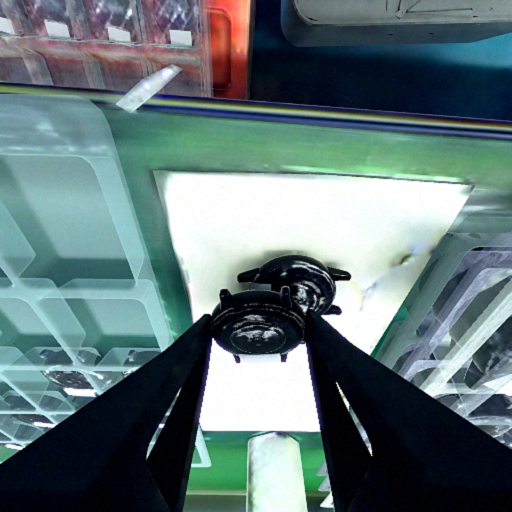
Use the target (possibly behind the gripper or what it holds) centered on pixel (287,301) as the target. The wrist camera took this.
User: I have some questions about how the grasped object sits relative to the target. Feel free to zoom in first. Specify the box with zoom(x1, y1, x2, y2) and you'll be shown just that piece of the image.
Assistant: zoom(170, 160, 380, 370)
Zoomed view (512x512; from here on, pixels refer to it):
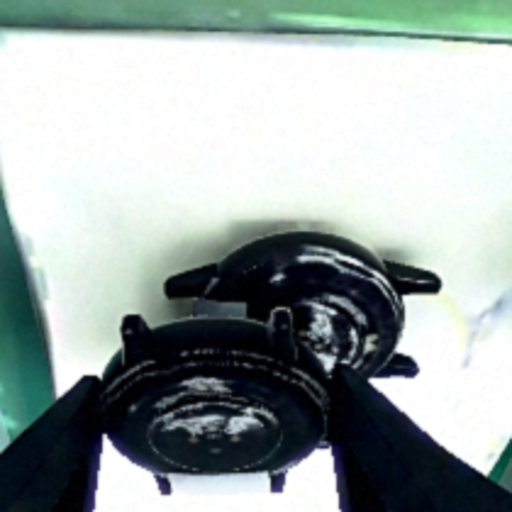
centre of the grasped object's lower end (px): (215, 384)
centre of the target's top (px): (287, 344)
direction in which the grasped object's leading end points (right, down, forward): [0.01, -0.63, 0.77]
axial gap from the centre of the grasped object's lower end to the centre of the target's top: 6 mm
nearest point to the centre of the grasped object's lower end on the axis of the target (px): (291, 367)
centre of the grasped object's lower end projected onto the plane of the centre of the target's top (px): (214, 361)

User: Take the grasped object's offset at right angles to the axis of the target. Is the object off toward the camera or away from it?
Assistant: away

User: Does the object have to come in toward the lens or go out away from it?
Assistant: in

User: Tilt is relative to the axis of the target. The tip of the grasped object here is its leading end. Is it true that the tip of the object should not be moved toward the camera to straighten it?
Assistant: Yes
